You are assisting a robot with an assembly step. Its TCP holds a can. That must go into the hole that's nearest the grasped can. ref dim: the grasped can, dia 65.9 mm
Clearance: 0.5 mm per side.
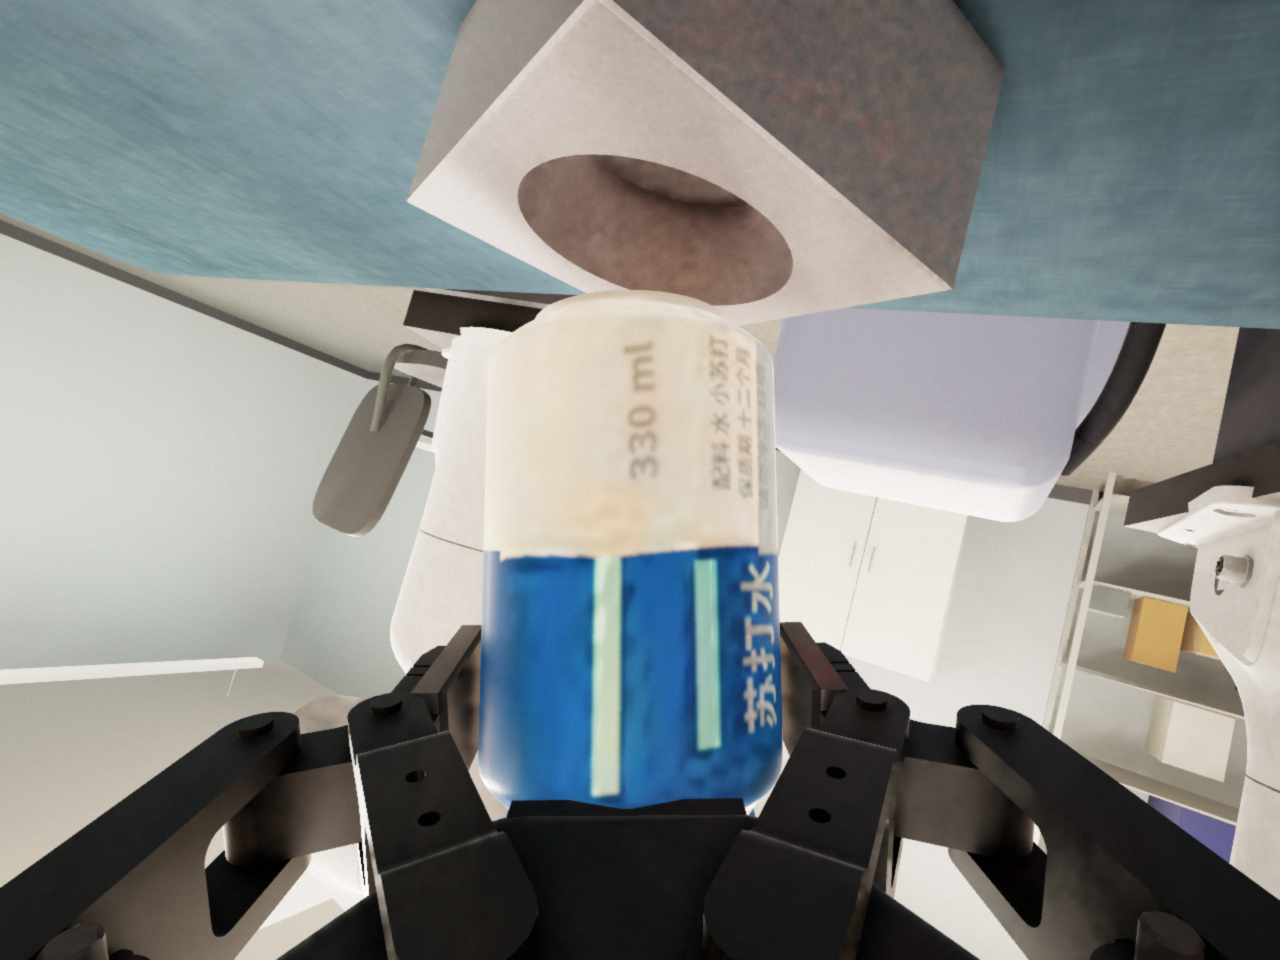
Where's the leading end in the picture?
(631, 329)
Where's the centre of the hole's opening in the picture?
(653, 244)
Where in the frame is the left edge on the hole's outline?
(518, 202)
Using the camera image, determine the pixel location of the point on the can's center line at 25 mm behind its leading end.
(631, 432)
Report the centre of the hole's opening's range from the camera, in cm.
16.1 cm
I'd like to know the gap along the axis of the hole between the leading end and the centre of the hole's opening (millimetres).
21.4
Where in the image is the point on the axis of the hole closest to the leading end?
(630, 328)
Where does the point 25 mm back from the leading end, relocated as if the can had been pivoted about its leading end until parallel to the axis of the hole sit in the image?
(603, 429)
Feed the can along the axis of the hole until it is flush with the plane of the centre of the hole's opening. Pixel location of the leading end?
(654, 245)
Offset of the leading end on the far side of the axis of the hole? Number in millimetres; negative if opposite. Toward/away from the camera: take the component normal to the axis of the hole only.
+0.5
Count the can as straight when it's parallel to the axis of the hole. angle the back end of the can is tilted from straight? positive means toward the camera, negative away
+3°
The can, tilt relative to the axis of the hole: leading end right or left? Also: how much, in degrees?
15° left
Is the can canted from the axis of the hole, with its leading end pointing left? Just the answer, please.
yes
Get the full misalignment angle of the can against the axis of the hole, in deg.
15
